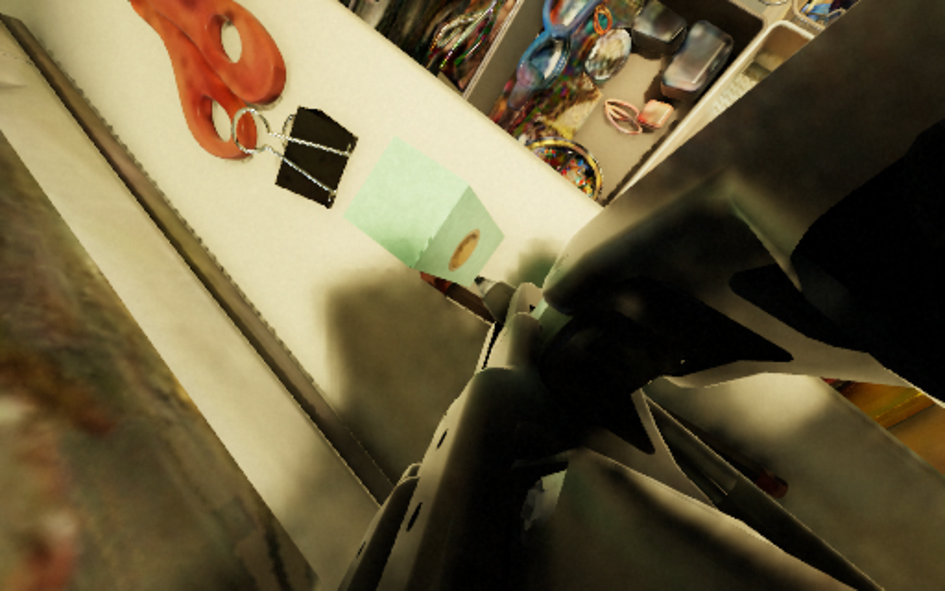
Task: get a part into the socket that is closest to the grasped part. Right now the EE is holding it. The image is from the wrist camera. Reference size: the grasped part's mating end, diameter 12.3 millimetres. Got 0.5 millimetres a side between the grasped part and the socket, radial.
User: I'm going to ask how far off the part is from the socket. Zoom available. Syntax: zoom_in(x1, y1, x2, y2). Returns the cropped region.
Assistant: zoom_in(390, 140, 580, 330)
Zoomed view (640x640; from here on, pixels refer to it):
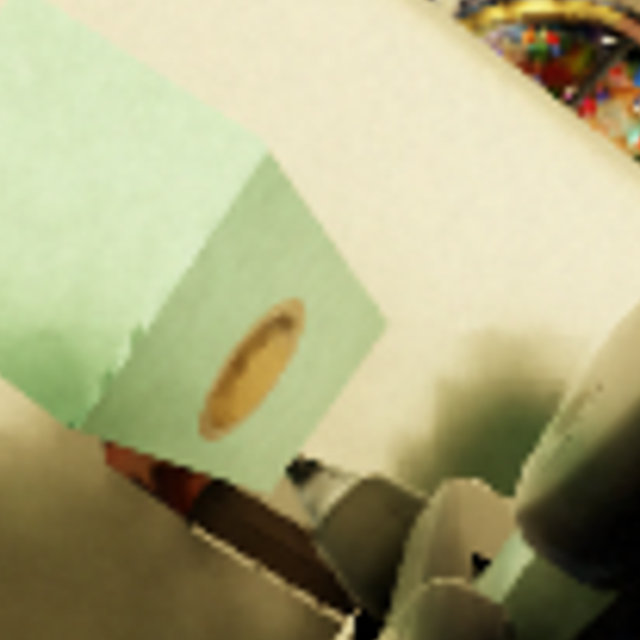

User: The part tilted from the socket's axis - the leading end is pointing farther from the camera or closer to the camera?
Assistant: farther

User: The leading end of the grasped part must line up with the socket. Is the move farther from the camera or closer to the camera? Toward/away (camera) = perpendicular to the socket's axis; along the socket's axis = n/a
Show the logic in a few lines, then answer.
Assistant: Leading end at (293, 463), socket at (253, 371)
Gap along the axis ≈ 7.6 mm
Pushed straight in, it lands at (235, 421)
Its miss has a component of 14.1 px farther from the camera
Scale that way ≈ 3.24 px/mm
Offset = 14.1 / 3.24 = 4.4 mm
=> closer

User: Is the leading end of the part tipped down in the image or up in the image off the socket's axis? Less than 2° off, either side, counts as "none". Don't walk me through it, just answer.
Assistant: up
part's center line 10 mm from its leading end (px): (363, 524)
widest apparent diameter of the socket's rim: 136 px
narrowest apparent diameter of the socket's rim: 45 px
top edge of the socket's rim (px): (292, 315)
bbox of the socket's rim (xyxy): [209, 313, 295, 428]
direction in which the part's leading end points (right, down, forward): [-0.68, -0.61, 0.40]
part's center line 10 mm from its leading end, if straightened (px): (372, 520)
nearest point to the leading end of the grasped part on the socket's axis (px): (314, 414)
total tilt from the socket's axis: 11°
